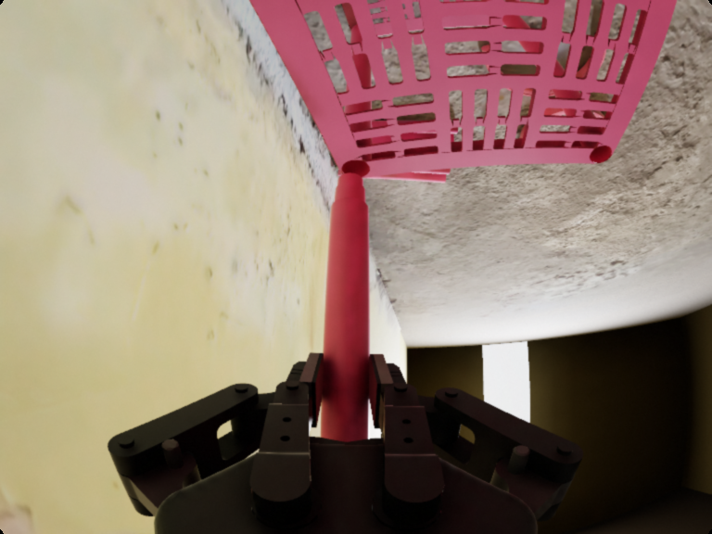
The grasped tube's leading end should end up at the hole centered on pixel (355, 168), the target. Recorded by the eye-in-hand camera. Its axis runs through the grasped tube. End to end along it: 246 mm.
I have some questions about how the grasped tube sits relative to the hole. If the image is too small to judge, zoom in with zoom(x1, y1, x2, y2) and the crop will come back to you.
zoom(270, 110, 440, 280)
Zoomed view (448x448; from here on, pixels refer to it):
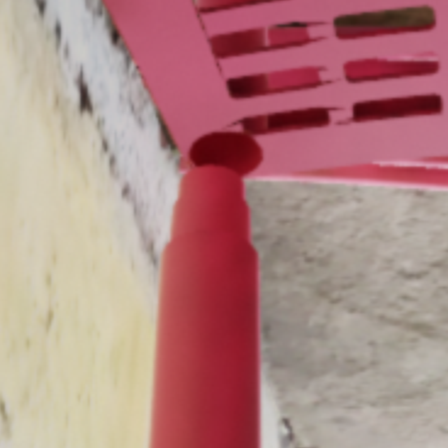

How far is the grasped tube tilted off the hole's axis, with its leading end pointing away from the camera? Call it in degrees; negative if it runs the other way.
5

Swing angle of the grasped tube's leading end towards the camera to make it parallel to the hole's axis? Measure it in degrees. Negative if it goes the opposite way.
5

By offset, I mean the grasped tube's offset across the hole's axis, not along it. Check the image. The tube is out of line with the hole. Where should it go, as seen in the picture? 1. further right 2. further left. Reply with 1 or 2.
1

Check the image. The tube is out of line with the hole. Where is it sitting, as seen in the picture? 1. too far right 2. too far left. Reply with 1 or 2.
2

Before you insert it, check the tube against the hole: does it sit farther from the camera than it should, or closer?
Closer

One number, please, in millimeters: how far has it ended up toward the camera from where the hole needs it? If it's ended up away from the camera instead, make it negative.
+9.5 mm

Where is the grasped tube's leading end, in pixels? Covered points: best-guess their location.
(211, 188)

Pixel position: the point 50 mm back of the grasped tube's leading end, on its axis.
(207, 348)

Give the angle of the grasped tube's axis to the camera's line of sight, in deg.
48°

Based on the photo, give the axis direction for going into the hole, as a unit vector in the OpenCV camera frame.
[0.03, -0.93, 0.36]

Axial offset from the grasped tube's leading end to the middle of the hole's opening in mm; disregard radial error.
19.8 mm

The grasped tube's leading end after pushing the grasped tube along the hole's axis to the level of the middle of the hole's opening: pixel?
(214, 132)

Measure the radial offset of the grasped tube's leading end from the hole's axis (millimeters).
10.1 mm
